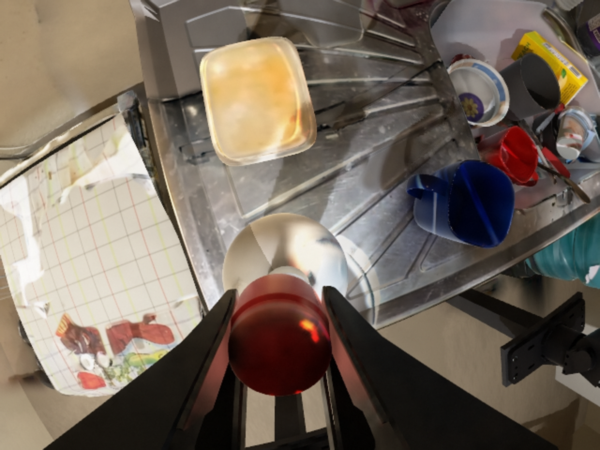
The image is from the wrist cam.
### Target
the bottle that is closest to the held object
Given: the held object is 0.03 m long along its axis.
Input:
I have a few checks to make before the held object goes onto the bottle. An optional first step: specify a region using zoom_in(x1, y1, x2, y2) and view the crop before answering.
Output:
zoom_in(180, 230, 350, 400)
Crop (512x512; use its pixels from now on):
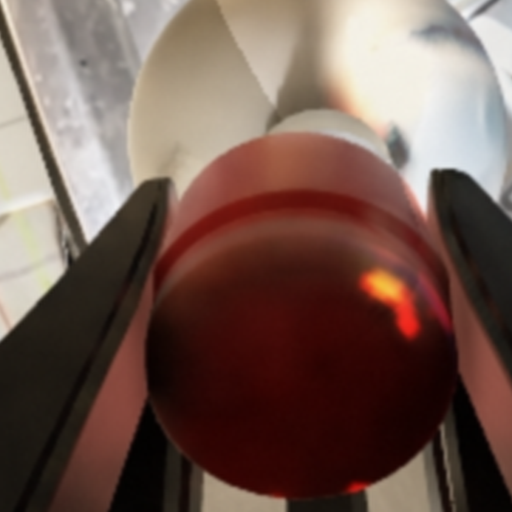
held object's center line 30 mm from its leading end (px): (302, 387)
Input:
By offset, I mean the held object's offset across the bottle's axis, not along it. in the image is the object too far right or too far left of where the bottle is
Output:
too far left
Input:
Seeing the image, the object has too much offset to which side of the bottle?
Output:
The left
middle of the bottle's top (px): (324, 207)
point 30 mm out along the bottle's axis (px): (331, 283)
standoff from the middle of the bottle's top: 28.4 mm
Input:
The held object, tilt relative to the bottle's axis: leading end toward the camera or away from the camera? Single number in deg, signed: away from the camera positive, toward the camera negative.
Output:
-2.6
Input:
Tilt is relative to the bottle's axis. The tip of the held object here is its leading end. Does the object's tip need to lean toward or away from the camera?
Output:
It needs to lean away from the camera.
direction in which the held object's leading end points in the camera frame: [-0.07, -0.09, 0.99]
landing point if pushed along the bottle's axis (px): (299, 185)
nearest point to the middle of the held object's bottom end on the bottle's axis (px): (331, 278)
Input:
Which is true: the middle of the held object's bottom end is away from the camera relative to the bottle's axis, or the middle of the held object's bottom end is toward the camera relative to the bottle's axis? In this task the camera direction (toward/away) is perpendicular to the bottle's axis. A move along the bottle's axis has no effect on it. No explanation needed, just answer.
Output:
toward
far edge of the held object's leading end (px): (305, 363)
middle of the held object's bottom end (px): (299, 251)
